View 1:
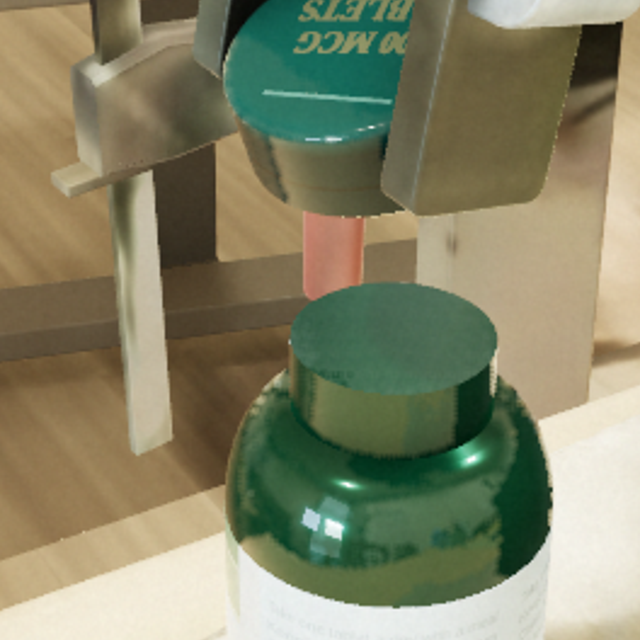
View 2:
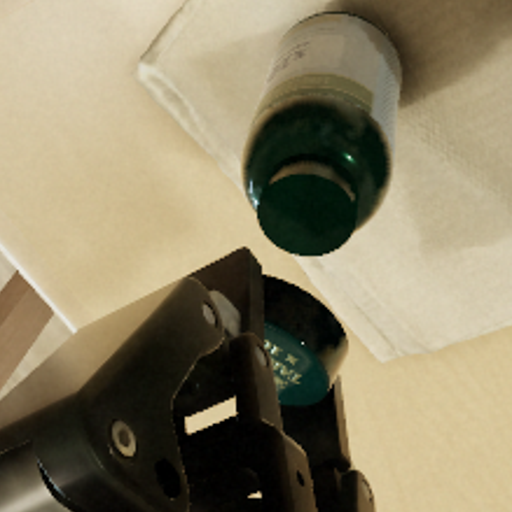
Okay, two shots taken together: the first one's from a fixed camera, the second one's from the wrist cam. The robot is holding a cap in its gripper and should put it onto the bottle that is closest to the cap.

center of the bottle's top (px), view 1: (393, 335)
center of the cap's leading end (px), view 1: (393, 117)
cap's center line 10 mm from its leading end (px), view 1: (374, 59)
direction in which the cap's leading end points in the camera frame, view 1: [0.27, 0.71, 0.65]
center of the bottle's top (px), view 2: (306, 217)
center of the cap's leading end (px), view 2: (281, 323)
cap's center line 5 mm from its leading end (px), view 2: (273, 337)
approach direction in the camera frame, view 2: [0.15, -0.68, 0.71]
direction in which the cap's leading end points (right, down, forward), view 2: [0.43, -0.74, 0.52]
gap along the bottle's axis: 39.6 mm
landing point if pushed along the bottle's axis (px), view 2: (299, 237)
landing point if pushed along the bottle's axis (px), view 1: (386, 366)
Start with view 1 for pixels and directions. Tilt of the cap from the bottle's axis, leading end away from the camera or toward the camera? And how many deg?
12° away
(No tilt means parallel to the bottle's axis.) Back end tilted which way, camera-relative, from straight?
Toward the camera.
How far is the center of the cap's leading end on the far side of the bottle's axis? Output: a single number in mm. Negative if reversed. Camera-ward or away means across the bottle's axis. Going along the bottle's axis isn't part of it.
-8.1
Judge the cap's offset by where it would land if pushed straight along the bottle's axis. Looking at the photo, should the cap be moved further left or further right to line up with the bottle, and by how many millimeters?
Further right, 0.9 mm
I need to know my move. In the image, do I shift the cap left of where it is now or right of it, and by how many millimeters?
Right of it, 0.9 mm
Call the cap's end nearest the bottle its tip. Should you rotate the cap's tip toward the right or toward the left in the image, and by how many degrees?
Toward the left, 16°
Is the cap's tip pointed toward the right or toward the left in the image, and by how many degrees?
Toward the right, 16°
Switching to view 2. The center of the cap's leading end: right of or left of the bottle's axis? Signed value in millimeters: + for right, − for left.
-0.7
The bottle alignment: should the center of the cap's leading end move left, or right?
right
